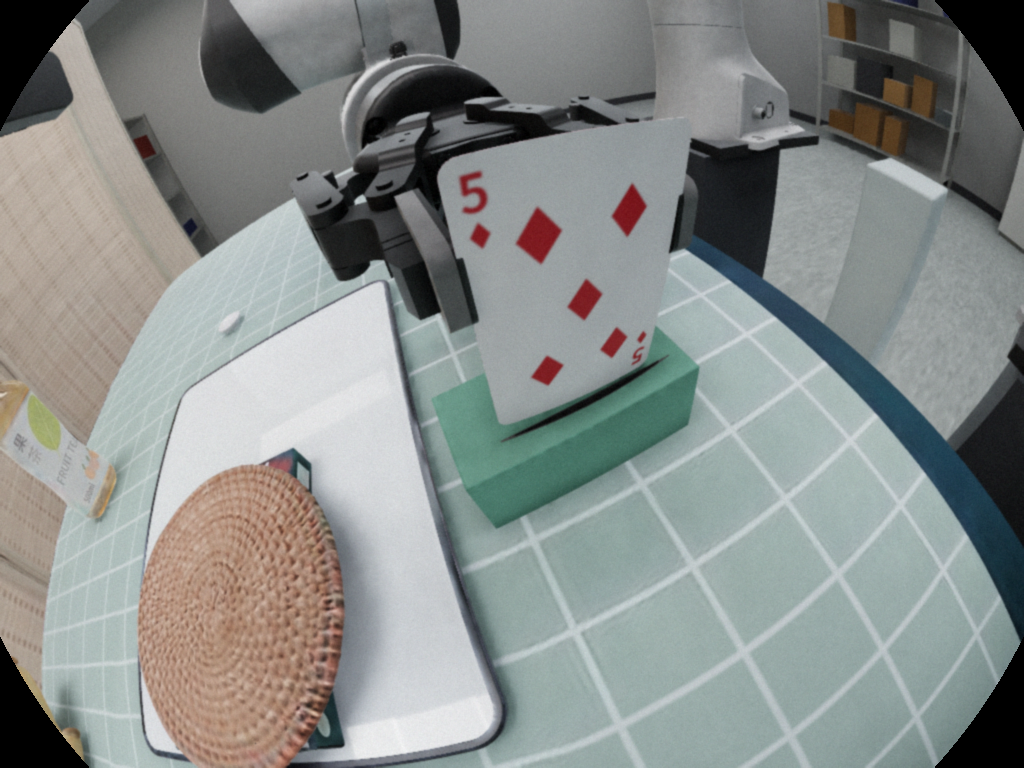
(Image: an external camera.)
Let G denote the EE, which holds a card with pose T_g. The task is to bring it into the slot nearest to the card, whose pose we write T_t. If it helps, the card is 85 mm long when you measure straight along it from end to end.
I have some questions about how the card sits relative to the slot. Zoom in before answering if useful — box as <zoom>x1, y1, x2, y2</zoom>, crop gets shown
<zoom>290, 0, 820, 530</zoom>
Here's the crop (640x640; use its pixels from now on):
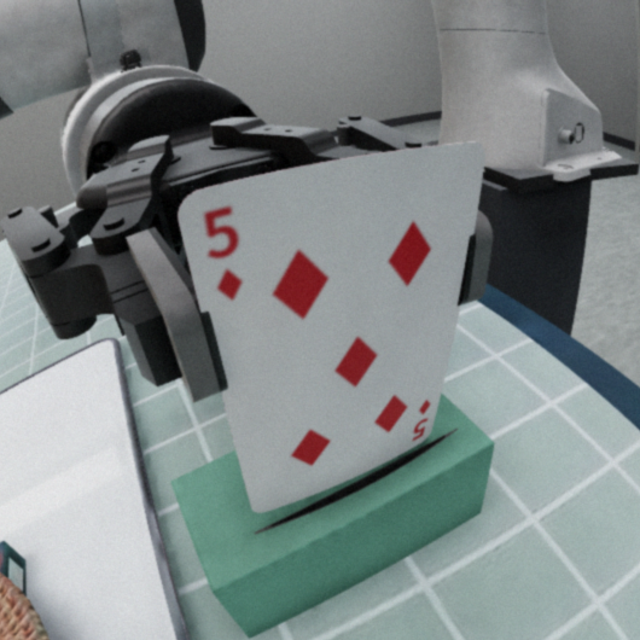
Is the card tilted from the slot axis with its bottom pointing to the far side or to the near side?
far side
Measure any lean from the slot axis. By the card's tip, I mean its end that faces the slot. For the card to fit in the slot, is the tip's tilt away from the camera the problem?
Yes
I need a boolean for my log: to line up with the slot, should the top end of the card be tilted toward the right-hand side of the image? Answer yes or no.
no
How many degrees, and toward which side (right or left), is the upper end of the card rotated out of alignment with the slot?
7° to the right
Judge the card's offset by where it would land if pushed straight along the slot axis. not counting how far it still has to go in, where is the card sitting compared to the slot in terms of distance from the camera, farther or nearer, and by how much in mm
farther, 0.9 mm
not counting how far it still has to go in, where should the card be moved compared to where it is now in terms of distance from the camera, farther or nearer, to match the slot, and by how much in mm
nearer, 0.9 mm
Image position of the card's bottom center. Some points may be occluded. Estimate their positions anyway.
(348, 476)
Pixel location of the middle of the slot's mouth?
(365, 482)
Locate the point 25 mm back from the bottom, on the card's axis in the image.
(352, 416)
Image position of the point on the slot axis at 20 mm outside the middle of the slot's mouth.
(358, 431)
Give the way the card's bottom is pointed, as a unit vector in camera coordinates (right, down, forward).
[0.10, 0.57, 0.81]
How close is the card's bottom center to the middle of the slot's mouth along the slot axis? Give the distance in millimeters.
2.2 mm
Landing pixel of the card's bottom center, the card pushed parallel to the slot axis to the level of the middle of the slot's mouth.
(349, 481)
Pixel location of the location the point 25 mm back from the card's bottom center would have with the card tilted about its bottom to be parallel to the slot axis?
(337, 410)
